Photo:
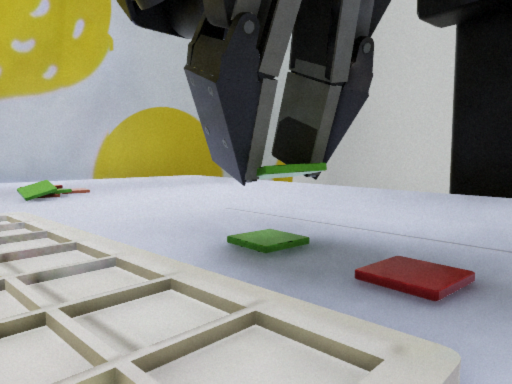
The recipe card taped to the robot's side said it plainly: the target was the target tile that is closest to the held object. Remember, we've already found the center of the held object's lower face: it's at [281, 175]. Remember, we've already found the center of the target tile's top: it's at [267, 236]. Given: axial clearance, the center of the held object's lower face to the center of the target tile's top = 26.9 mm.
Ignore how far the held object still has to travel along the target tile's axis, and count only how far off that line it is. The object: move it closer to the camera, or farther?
Farther

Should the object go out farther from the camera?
Yes

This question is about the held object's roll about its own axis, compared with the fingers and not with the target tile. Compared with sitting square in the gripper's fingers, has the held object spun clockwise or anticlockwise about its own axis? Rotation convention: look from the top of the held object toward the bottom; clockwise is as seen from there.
clockwise

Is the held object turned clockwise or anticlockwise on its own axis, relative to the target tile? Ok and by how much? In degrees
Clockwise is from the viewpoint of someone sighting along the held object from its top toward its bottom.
clockwise, 17 degrees

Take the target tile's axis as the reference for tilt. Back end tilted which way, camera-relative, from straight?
Away from the camera.

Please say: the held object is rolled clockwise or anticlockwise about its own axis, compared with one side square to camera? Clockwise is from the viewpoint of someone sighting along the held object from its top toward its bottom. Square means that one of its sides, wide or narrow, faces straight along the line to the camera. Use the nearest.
anticlockwise
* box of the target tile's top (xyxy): [225, 228, 310, 246]
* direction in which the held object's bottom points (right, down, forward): [0.10, 1.00, -0.02]
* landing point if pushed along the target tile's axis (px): [281, 243]
